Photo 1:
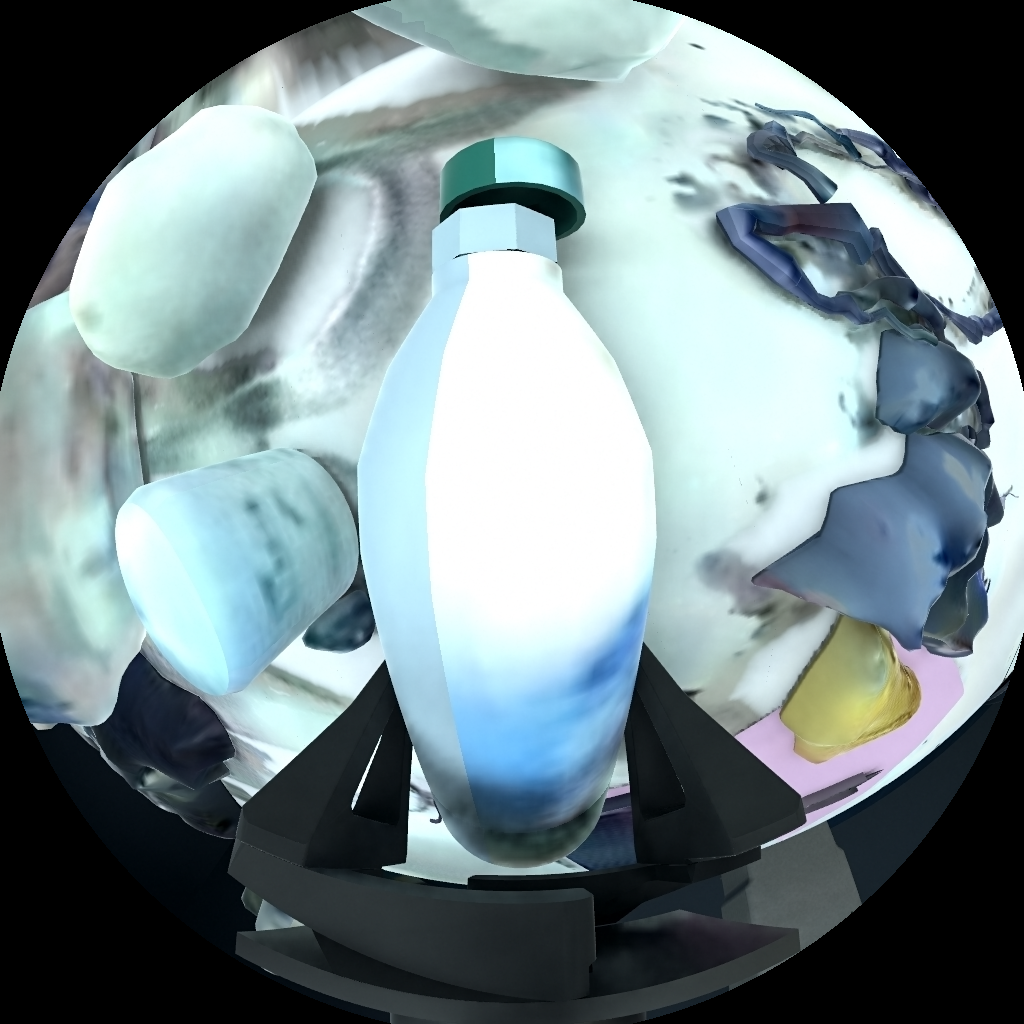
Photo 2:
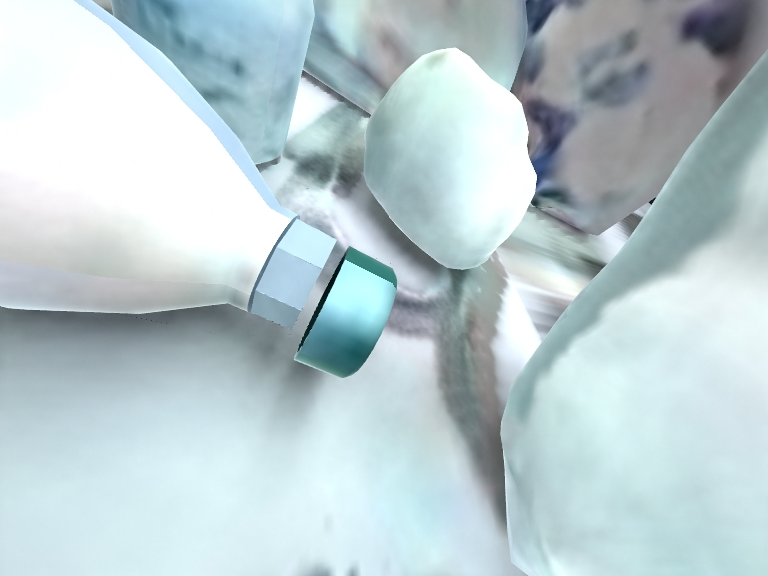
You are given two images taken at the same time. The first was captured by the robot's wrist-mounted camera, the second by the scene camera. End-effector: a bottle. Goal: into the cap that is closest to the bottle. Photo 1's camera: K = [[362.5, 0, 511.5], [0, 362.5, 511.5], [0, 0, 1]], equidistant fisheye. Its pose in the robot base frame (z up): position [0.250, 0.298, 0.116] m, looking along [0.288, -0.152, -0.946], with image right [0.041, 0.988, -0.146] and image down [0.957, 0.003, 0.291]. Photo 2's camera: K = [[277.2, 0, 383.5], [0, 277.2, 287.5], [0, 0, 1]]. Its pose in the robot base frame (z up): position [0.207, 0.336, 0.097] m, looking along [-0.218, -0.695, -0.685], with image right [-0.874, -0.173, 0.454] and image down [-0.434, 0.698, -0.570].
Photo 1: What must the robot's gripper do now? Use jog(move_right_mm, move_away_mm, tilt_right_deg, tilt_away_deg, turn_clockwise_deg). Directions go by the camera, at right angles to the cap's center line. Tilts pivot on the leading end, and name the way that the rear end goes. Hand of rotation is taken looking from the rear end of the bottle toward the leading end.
jog(4.3, 0.3, 0, 0, 0)
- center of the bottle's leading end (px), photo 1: (495, 232)
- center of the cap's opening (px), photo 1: (513, 219)
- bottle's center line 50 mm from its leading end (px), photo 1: (503, 439)
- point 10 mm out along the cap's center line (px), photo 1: (514, 255)
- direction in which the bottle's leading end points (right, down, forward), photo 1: [-0.04, -0.96, -0.28]
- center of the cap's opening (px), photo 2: (322, 300)
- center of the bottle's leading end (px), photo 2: (315, 282)
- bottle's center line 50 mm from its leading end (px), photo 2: (124, 191)
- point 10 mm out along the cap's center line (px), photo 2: (287, 285)
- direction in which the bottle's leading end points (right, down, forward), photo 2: [0.87, 0.44, 0.22]
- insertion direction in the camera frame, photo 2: [0.87, 0.44, 0.22]
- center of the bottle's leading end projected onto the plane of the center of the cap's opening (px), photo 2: (327, 288)
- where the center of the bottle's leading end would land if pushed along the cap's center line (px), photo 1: (494, 220)
